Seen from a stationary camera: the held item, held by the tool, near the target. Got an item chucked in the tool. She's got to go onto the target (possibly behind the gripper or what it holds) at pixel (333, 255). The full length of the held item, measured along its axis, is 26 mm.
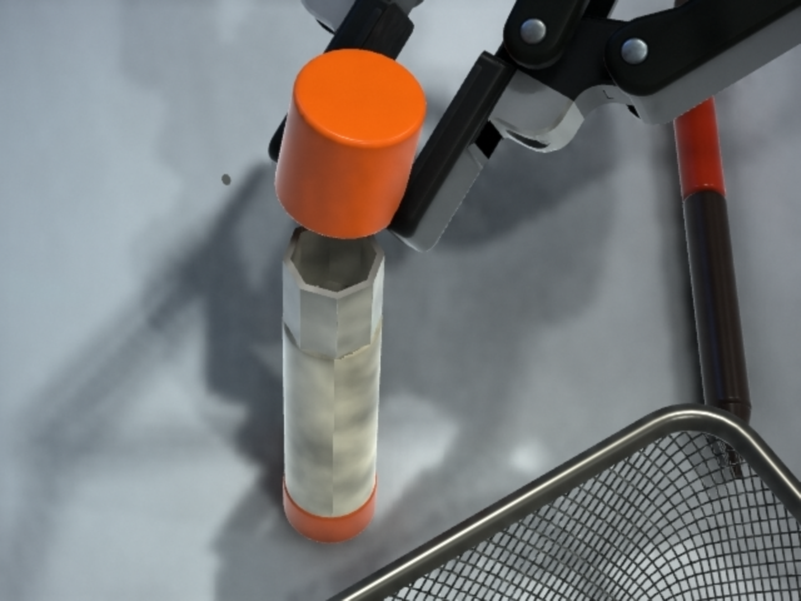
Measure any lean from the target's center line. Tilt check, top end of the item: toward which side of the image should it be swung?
Left

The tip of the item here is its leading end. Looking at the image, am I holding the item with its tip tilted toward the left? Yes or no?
Yes

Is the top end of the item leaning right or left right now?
Right

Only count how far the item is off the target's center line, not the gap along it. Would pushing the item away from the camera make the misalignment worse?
Yes

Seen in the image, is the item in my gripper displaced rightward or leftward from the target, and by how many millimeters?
Rightward, 0.6 mm

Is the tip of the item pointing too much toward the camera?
Yes

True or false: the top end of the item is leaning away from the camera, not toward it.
True

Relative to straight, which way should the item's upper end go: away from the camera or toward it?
Its upper end should go toward the camera.
